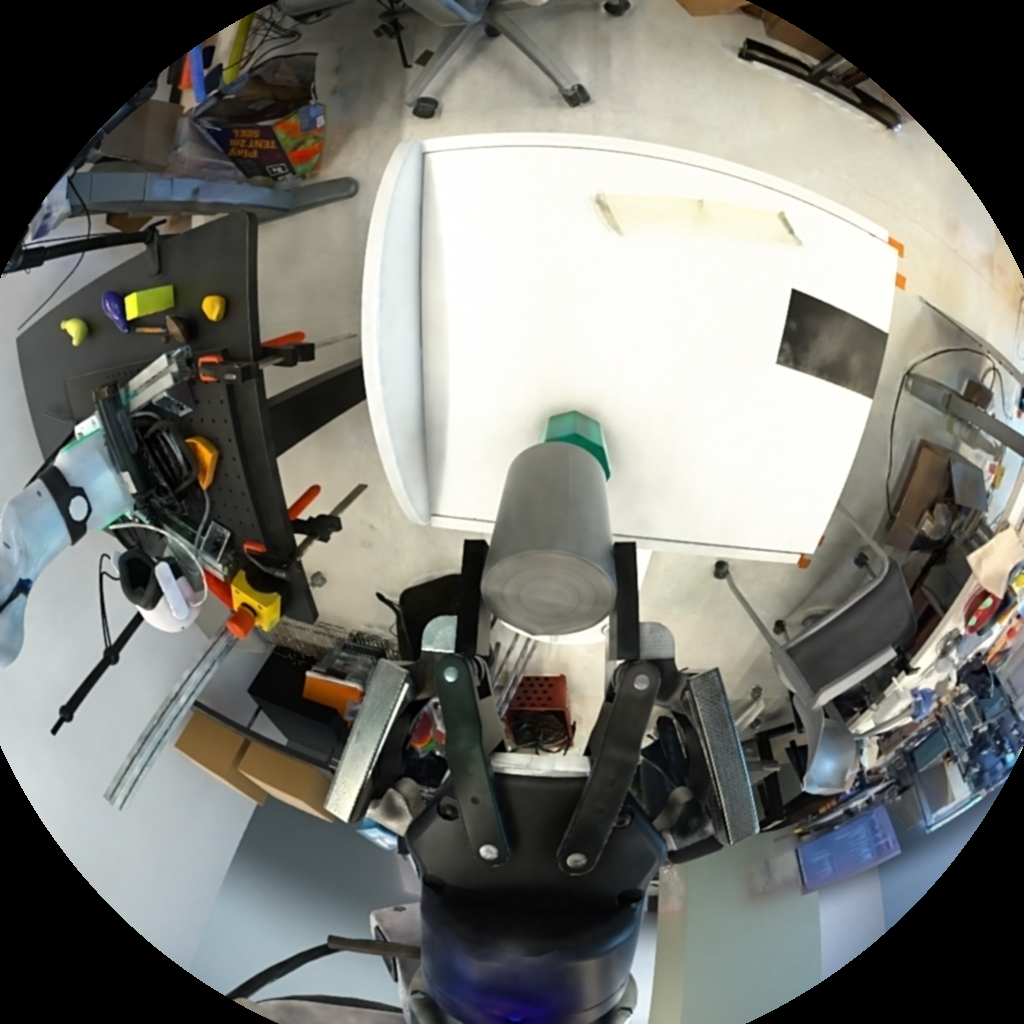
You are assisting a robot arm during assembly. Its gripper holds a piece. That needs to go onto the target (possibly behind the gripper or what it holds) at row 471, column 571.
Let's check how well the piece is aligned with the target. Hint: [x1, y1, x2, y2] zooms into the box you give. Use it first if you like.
[360, 340, 690, 670]
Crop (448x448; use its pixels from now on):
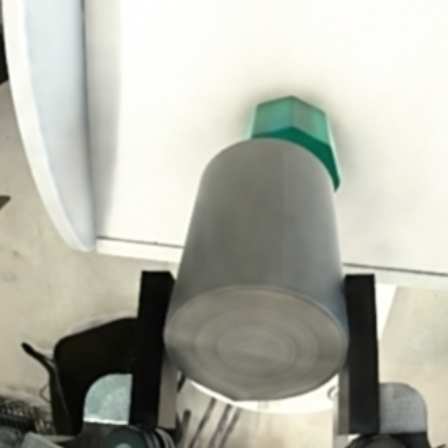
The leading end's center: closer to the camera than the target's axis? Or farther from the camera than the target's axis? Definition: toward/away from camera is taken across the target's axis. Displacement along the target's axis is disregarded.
Closer
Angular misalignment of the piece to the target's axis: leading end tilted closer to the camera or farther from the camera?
Closer
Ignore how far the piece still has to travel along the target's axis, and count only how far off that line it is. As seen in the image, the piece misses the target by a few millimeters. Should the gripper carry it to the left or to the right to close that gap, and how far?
To the right, 7 mm
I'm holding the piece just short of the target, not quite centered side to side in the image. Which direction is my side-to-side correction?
Rightward.
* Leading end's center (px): (266, 195)
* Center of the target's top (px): (286, 178)
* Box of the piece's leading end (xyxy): [199, 136, 333, 247]
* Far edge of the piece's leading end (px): (263, 246)
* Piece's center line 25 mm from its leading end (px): (262, 247)
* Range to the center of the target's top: 19.9 cm
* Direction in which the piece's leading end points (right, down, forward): [0.12, -0.64, 0.76]
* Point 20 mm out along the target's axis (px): (285, 203)
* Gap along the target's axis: 31 mm
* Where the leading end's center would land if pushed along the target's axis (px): (269, 157)
